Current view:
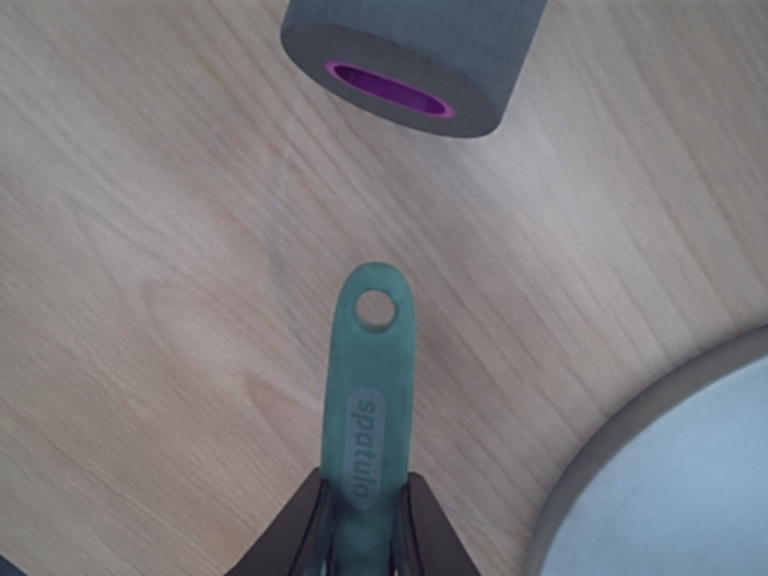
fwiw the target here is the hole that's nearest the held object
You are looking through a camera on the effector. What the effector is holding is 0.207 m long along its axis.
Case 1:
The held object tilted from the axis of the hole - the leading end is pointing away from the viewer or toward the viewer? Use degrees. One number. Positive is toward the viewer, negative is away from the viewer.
5

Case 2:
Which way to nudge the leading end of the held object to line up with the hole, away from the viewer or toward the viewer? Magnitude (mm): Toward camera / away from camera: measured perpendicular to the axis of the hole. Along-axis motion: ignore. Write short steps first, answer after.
Leading end at [378, 262], hole at [389, 90]
Gap along the axis ≈ 25.5 mm
Pushed straight in, it lands at [430, 122]
Its miss has a component of 13.7 px away from the viewer
Scale that way ≈ 1.86 px/mm
Offset = 13.7 / 1.86 = 7.4 mm
So: toward, 7.4 mm

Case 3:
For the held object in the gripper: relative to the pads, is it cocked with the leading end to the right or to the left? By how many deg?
right, 1 degree

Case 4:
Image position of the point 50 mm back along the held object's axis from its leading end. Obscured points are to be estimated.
[362, 509]

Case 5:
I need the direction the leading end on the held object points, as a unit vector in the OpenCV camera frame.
[0.07, -0.98, -0.21]

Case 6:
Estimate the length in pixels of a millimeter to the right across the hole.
6.6

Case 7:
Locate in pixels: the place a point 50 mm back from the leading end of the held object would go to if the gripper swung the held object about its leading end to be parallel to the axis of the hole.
[285, 512]

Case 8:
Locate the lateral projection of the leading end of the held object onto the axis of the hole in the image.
[333, 247]

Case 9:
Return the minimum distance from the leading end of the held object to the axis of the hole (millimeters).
10.8 mm

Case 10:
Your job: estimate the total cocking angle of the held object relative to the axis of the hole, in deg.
17 degrees
